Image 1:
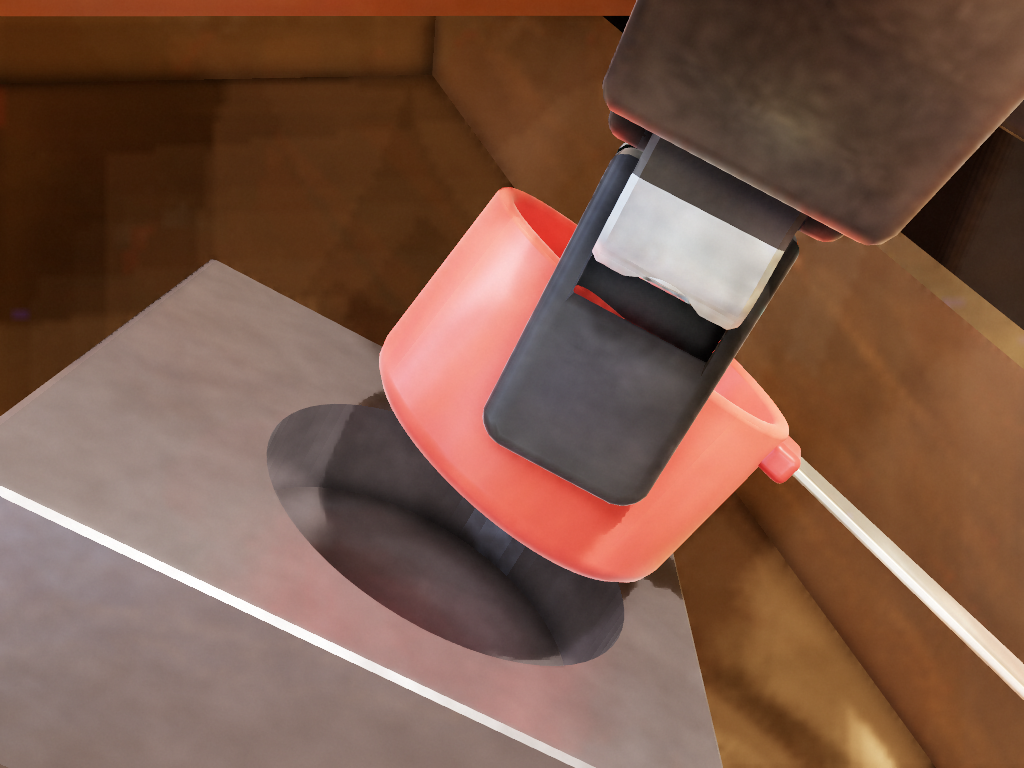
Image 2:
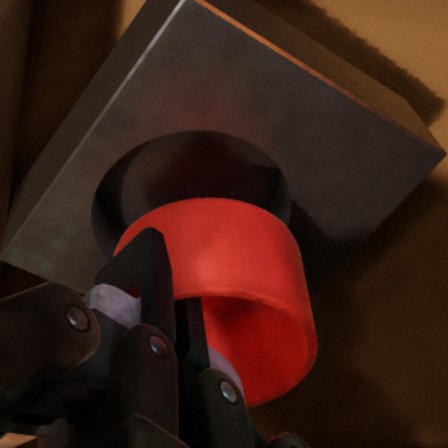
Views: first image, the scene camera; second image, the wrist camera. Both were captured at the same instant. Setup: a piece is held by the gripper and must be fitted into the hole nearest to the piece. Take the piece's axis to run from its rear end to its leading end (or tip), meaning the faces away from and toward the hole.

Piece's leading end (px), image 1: [510, 462]
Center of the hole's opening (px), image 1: [453, 519]
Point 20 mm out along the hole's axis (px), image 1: [520, 408]
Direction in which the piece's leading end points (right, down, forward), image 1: [-0.62, 0.74, 0.26]
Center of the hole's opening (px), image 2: [192, 215]
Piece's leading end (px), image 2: [206, 256]
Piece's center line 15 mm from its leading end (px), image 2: [208, 302]
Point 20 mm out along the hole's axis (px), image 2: [198, 264]
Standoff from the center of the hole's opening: 9.2 mm
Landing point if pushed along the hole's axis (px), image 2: [203, 235]
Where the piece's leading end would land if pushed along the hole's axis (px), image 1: [481, 510]
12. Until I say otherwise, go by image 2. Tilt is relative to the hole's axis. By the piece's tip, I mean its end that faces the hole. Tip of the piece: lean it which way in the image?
Left
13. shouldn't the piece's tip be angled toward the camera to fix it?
no
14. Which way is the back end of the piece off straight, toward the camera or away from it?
Away from the camera, by 8.4°.
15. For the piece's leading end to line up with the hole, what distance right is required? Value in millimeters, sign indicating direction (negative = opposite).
-2.4
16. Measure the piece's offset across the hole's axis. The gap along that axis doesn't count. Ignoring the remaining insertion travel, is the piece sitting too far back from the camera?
Yes.
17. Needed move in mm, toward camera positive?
7.6 mm
